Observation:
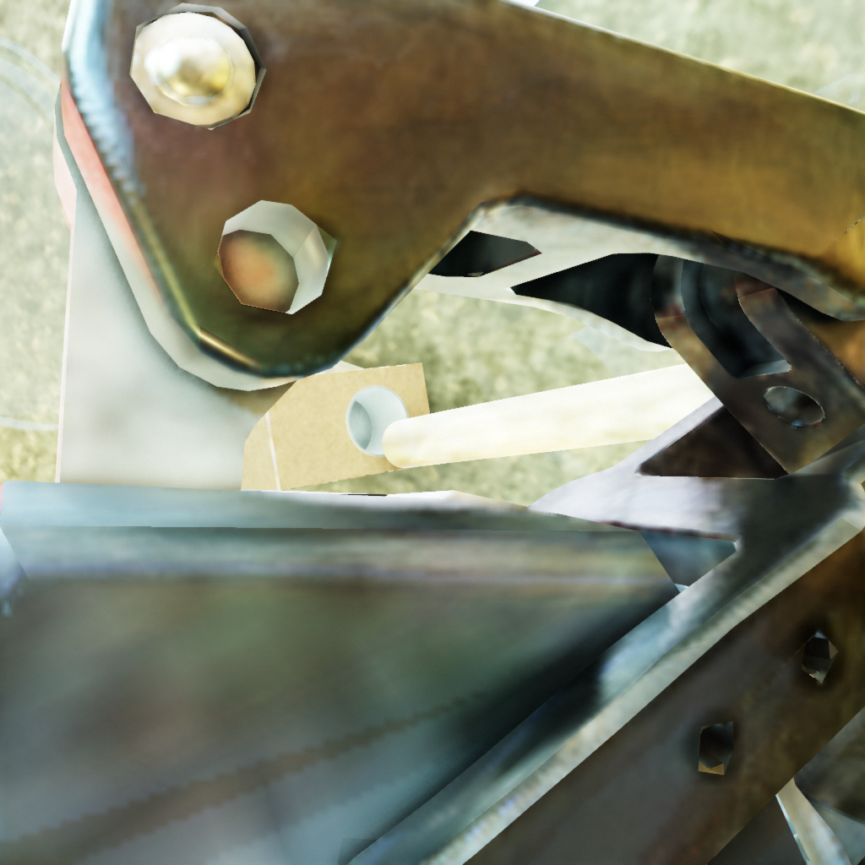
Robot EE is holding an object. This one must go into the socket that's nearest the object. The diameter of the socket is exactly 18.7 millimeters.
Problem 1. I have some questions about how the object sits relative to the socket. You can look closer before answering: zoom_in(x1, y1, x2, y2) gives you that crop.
zoom_in(310, 330, 510, 530)
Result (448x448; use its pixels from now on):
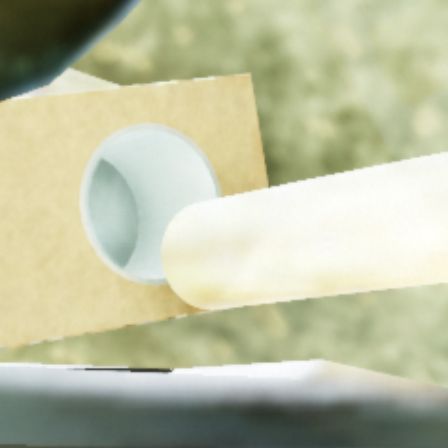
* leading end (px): (202, 256)
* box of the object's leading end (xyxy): [155, 203, 248, 310]
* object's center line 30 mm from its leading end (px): (338, 234)
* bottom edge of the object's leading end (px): (212, 309)
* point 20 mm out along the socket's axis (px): (238, 185)
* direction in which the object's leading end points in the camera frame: [-0.52, 0.09, 0.85]
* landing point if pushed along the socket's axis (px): (182, 260)
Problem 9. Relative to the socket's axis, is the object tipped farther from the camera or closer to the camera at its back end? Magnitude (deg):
closer, 1°
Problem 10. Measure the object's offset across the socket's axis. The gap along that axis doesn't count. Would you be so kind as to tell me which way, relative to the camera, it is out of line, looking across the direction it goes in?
Away from the camera
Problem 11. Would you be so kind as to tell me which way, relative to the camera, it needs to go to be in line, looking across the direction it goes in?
Toward the camera
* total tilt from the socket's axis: 1°
